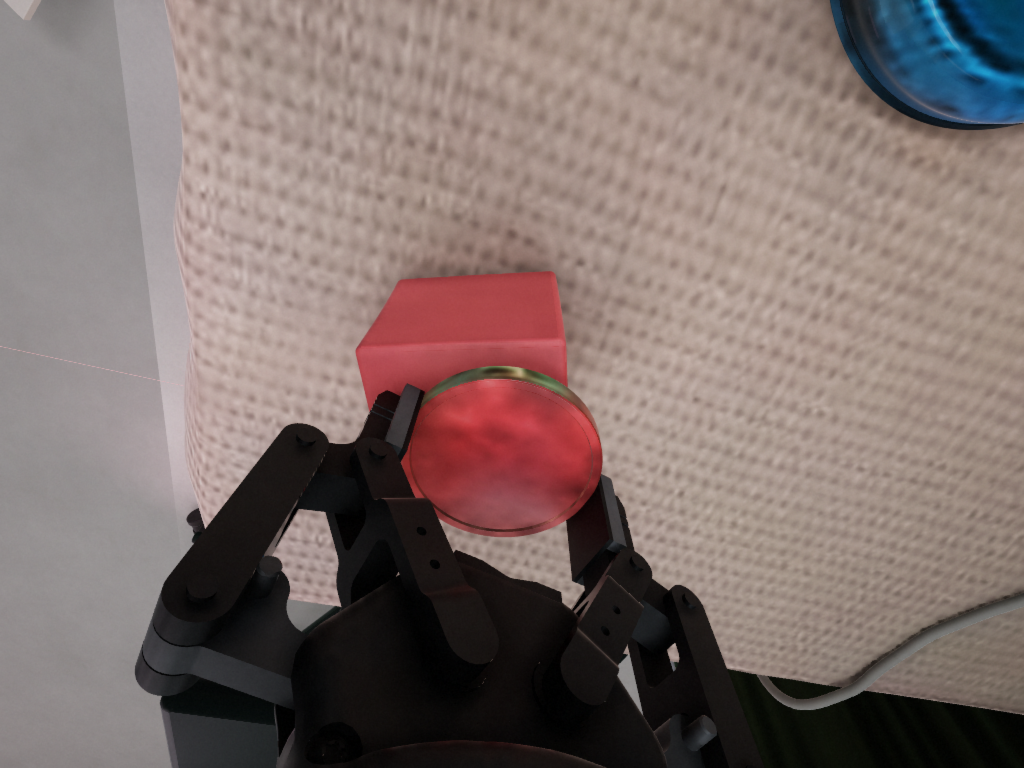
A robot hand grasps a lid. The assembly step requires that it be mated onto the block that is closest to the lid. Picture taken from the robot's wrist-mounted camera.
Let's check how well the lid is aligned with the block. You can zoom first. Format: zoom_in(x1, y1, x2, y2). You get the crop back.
zoom_in(370, 150, 870, 650)
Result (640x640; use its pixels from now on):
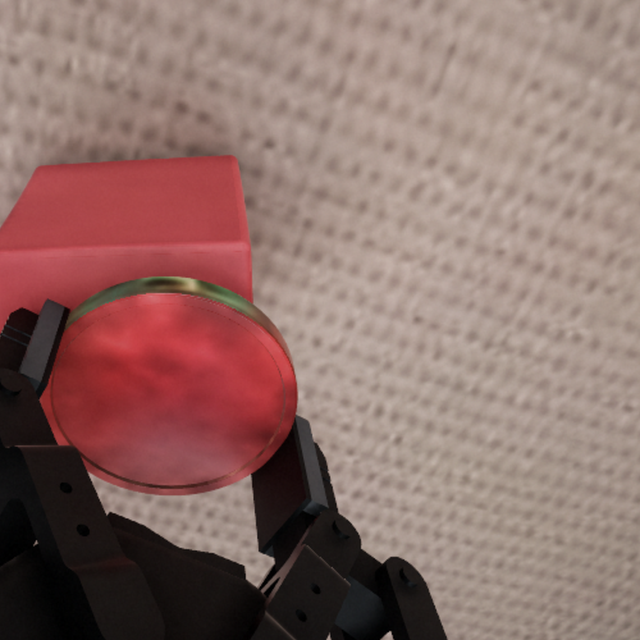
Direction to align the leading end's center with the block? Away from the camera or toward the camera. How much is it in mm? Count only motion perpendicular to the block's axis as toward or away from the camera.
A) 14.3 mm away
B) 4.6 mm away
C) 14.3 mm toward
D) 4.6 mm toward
D
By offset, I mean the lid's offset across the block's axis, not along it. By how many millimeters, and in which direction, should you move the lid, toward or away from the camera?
4.6 mm toward the camera
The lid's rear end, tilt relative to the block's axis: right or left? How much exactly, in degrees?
0.7° left
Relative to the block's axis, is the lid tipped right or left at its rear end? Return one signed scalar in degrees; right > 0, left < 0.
-0.7
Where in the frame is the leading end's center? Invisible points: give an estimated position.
(168, 385)
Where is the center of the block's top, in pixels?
(128, 363)
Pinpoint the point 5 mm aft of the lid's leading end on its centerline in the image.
(168, 396)
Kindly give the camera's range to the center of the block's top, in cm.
19.8 cm
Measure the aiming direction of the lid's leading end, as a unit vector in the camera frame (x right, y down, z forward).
[0.03, -0.51, 0.86]
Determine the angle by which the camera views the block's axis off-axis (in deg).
35.6
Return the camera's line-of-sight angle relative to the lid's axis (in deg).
37.9
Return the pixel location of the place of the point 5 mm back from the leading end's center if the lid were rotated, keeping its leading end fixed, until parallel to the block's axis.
(168, 395)
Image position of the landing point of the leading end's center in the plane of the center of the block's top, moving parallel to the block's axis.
(169, 380)
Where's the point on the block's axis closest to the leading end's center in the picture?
(127, 368)
